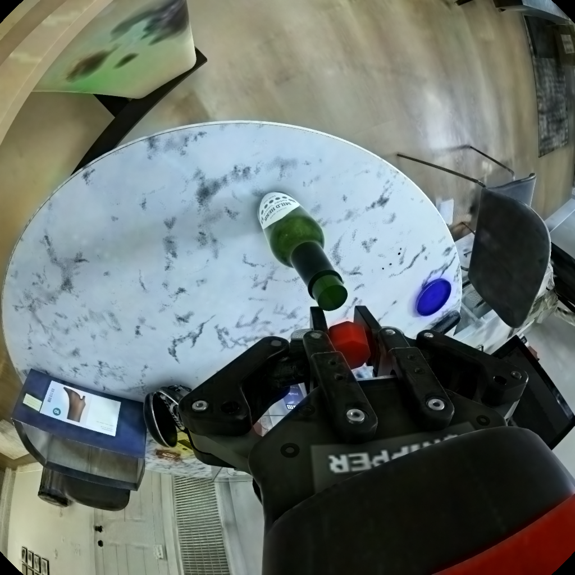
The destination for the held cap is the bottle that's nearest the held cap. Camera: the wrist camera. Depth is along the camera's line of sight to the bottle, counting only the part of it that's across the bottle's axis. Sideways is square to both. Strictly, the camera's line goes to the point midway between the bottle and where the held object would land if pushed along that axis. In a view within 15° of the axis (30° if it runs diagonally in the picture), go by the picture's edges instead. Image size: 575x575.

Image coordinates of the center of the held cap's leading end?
(344, 338)

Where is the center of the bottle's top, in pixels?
(332, 298)

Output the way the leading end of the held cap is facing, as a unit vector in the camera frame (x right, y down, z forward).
[0.00, -0.53, 0.85]

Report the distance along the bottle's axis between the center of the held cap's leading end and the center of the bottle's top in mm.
29.8 mm

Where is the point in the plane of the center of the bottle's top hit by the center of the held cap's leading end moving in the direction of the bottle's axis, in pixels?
(326, 305)

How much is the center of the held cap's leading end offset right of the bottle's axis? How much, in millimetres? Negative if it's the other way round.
-5.7

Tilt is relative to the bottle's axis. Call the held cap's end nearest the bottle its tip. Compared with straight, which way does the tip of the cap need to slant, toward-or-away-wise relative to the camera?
Toward the camera

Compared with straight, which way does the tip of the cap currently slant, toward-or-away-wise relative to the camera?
Away from the camera
